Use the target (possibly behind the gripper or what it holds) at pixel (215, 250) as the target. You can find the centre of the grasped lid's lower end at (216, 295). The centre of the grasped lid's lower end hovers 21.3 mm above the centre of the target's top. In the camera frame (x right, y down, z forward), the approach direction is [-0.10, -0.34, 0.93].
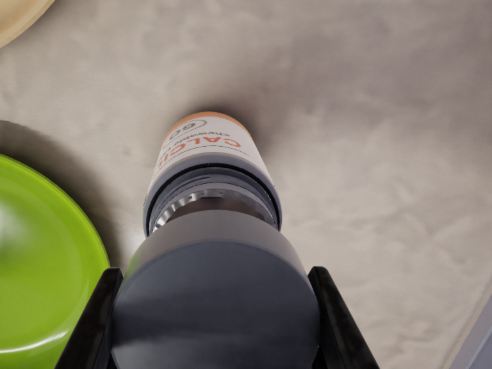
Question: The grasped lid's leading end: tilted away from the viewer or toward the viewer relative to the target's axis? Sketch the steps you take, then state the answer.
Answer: If it were straight, the grasped lid would be seen about 35° from end-on
It's seen about 31° from end-on
Its back end leans 35 - 31 = 4° toward the viewer, so its leading end points away from the viewer
=> away
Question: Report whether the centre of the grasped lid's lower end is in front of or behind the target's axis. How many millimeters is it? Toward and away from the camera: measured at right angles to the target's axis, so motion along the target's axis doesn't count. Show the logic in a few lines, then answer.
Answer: Leading end at (216, 295), target at (215, 250)
Gap along the axis ≈ 21.3 mm
Pushed straight on, it lands at (213, 256)
Its miss has a component of 5.7 px away from the viewer
Scale that way ≈ 2.81 px/mm
Offset = 5.7 / 2.81 = 2.0 mm
=> behind, 2.0 mm
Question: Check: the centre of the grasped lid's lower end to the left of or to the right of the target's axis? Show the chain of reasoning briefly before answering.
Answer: Leading end at (216, 295), target at (215, 250)
Gap along the axis ≈ 21.3 mm
Pushed straight on, it lands at (213, 256)
Its miss has a component of 2.2 px to the left
Scale that way ≈ 3.19 px/mm
Offset = 2.2 / 3.19 = 0.7 mm
=> left
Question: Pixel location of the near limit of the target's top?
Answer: (211, 189)
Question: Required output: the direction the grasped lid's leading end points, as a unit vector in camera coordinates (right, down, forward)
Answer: [-0.07, -0.29, 0.95]
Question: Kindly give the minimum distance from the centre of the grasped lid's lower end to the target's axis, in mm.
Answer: 2.1 mm
